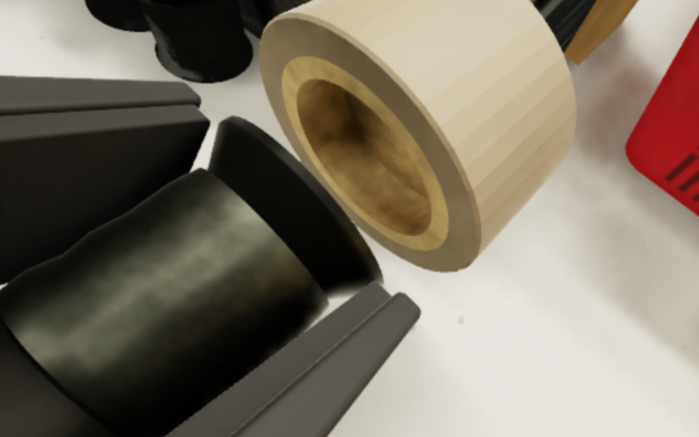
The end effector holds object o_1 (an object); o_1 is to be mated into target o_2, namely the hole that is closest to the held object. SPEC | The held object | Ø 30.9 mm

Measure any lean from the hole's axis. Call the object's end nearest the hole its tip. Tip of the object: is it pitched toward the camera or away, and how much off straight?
Toward, 3°

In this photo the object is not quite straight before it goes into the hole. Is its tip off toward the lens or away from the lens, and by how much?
Toward the lens, 3°

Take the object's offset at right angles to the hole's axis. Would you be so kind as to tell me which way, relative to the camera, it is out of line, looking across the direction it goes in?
Toward the camera

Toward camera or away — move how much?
7 mm away from the camera.
